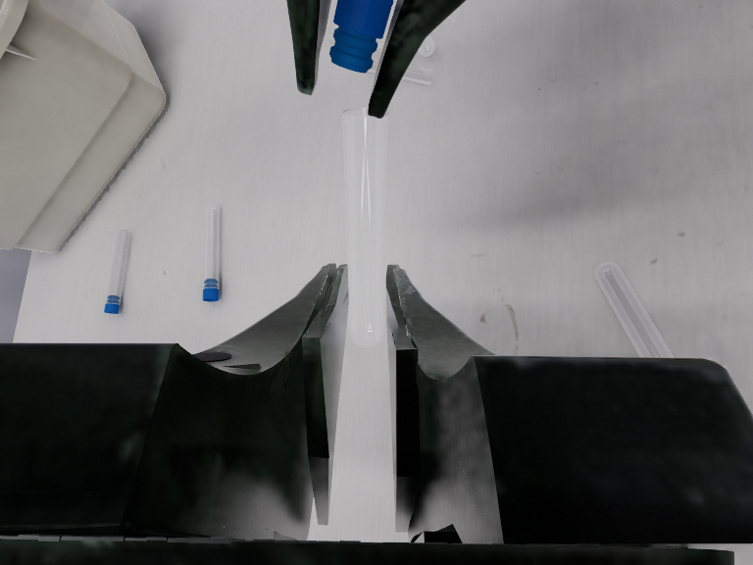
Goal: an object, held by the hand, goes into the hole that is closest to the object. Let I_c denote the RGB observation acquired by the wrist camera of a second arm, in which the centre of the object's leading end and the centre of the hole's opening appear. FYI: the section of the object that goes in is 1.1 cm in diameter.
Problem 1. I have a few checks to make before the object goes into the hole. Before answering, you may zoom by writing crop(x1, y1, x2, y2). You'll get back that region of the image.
crop(250, 0, 440, 190)
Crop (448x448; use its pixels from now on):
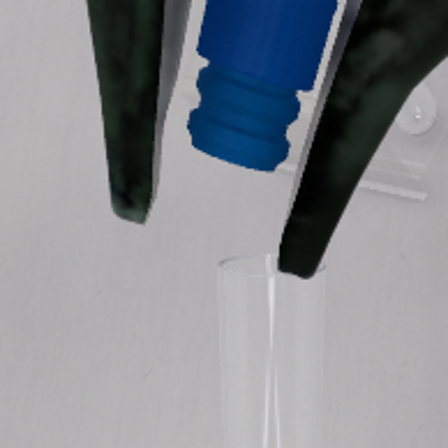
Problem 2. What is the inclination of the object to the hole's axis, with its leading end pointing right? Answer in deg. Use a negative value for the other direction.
-16
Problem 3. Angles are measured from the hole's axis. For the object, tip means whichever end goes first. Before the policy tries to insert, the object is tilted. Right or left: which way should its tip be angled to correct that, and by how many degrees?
Right, 16 degrees
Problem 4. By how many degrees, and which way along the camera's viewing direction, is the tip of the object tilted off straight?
2° away from the camera
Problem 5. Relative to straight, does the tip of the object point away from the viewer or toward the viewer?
away
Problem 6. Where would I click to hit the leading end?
(233, 157)
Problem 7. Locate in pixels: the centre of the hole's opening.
(271, 263)
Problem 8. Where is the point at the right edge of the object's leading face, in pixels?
(282, 173)
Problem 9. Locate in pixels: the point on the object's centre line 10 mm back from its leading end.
(258, 54)
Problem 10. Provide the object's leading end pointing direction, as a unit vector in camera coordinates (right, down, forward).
[-0.29, 0.81, 0.51]
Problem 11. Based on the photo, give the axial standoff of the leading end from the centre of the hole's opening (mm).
10.5 mm
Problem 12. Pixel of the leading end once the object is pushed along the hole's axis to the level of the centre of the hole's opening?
(235, 261)
